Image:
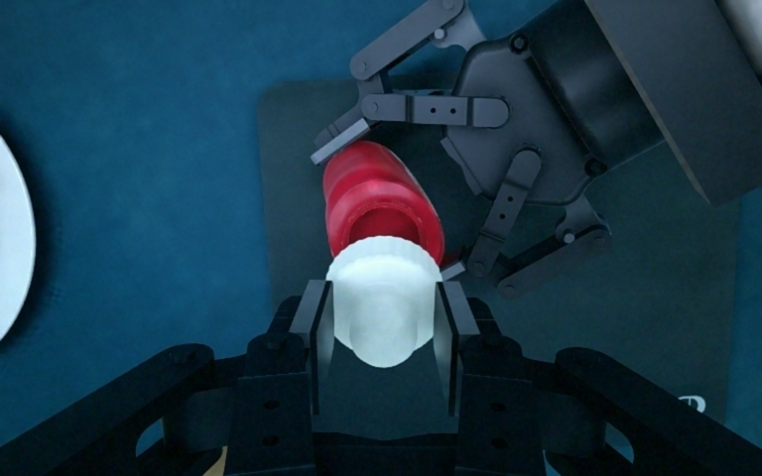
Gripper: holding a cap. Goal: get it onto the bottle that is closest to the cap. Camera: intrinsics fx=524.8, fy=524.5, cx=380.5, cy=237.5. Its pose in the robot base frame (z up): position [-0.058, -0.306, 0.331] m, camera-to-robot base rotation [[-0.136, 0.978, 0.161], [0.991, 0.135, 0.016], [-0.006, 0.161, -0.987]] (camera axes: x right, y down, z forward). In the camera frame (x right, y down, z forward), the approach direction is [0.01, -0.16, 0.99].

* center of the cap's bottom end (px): (384,287)
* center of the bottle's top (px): (384,244)
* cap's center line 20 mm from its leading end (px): (383,323)
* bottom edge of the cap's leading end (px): (384,335)
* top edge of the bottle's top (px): (384,201)
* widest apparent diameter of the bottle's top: 86 px
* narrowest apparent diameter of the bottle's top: 84 px
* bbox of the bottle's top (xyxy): [341, 202, 427, 286]
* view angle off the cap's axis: 32°
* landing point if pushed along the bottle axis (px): (384,278)
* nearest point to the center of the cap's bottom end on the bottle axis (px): (384,251)
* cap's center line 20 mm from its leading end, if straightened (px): (383,305)
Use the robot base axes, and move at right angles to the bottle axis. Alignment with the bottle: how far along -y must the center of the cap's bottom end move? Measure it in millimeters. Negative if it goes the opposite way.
1
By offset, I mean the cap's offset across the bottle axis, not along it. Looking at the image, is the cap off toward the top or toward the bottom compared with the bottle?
It's off toward the bottom of the image.
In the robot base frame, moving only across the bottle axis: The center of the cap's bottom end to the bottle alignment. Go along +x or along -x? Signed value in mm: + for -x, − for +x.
12
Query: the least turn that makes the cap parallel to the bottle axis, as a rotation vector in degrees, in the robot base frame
[2, -17, 0]
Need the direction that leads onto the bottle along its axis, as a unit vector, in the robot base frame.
[0.00, 0.00, -1.00]
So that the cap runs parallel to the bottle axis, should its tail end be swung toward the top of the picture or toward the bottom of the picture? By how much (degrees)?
up, 17°
